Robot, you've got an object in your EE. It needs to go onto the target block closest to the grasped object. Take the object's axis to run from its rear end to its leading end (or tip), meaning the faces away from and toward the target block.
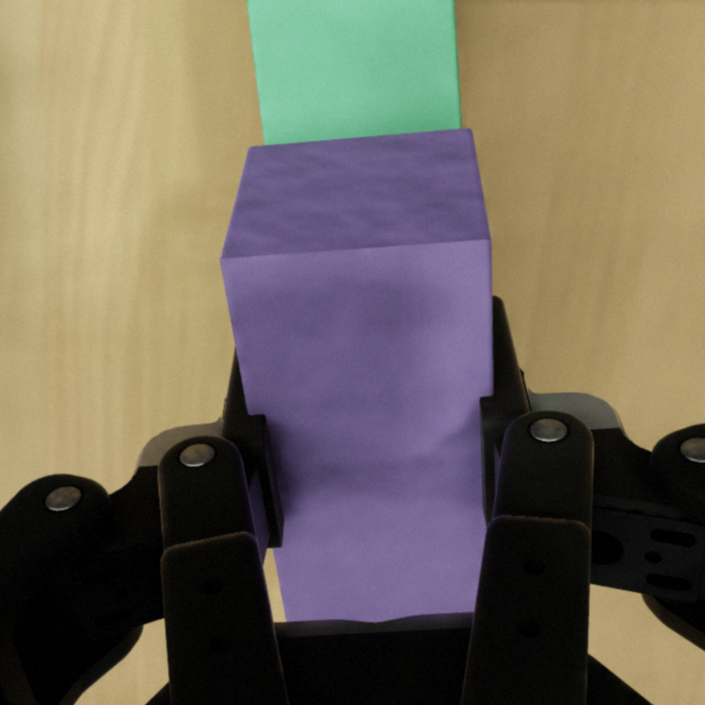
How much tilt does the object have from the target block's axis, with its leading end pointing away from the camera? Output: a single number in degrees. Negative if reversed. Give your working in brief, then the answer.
Leading end at (375, 327)
30 mm back along its center line: (374, 430)
If it were straight, that would be at (371, 386)
The difference has a component of 46.1 px away from the camera
At about 5.84 px/mm, that's 46.1 / 5.84 = 7.9 mm
Its rear end leans asin(7.9 / 30) = 15° that way, so its leading end points toward the camera
Final answer: -15

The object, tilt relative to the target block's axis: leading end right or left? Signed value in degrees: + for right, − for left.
-2

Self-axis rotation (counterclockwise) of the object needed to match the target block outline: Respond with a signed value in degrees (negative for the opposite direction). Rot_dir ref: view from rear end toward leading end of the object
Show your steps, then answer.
Across its leading end, its midline runs from (276, 334) to (477, 321)
Matched to the target block, that would run from (276, 335) to (477, 320)
So it's rolled about 1° clockwise
Final answer: 1

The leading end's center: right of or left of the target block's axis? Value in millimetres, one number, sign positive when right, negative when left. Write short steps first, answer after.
Leading end at (375, 327), target block at (377, 307)
Gap along the axis ≈ 12.6 mm
Pushed straight on, it lands at (376, 307)
Its miss has a component of 0.4 px left
Scale that way ≈ 5.16 px/mm
Offset = 0.4 / 5.16 = 0.1 mm
Final answer: -0.1

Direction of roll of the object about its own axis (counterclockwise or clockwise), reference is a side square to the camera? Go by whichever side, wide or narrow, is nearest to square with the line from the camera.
Counterclockwise

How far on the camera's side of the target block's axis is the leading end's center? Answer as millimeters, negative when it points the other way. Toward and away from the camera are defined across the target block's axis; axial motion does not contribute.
-0.1
